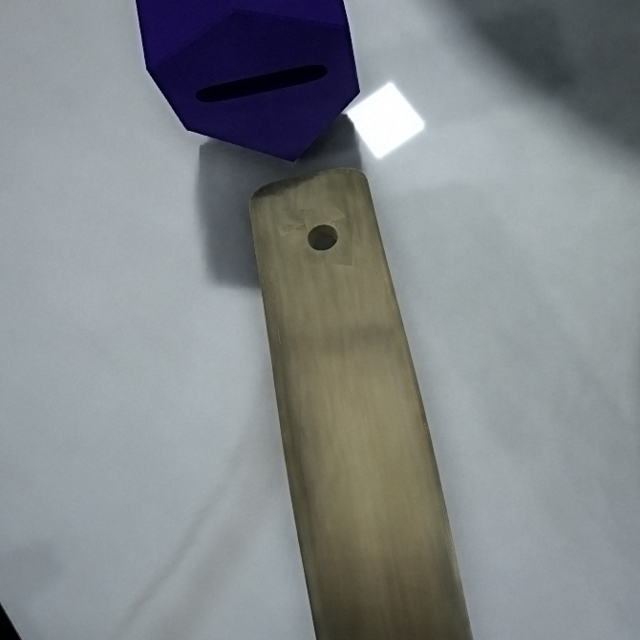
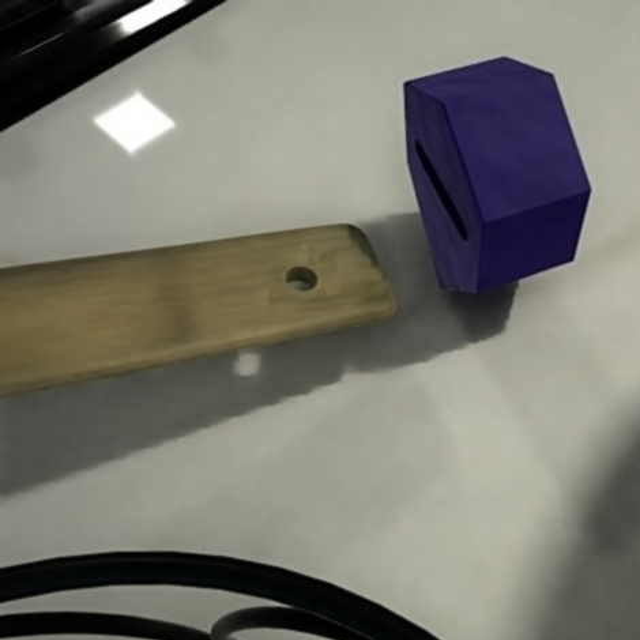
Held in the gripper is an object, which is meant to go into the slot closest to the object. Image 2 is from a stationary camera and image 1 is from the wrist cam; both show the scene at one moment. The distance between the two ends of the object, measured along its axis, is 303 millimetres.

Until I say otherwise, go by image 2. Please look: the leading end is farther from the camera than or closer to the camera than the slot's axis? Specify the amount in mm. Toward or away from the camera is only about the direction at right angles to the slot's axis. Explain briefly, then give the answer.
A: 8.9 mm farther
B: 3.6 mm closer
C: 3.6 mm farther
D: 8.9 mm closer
Image 2: leading end at (377, 268), slot at (440, 189)
Image 1: leading end at (306, 181), slot at (261, 83)
Let g be the gap along the axis, d the offset away from image 2's camera, and s the offset downward in image 2
s ≈ 11.7 mm
In image 2 it looks 18.1 mm out along the axis: 0.96 g + 0.26 d - 0.01 s = 18.1
In image 1 it looks 5.5 mm across the axis (right is positive): -0.51 d + 0.86 s = 5.5
Solving: g = 16.6 mm, d = 8.9 mm
So: A
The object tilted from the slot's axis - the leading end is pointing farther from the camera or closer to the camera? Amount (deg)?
13° farther
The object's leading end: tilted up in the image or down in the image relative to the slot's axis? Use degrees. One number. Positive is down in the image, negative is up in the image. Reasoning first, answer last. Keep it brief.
Leading end at (377, 268)
50 mm back along its center line: (126, 308)
If it were straight, that would be at (139, 345)
The difference has a component of 39.5 px up in the image
At about 5.37 px/mm, that's 39.5 / 5.37 = 7.4 mm
Its tail end leans asin(7.4 / 50) = 9° that way, so its leading end points down in the image
So: +9
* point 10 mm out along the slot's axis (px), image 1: (270, 127)
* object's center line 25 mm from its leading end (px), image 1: (324, 274)
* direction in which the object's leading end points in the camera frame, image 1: [-0.21, -0.86, 0.46]
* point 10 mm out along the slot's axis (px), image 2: (395, 203)
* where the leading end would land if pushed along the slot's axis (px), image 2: (447, 246)
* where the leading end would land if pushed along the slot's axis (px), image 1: (293, 115)
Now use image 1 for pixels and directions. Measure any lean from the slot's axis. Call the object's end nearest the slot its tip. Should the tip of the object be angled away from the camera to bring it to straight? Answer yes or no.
no
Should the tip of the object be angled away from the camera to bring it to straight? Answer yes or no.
no
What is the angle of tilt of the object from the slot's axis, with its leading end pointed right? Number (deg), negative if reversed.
+1
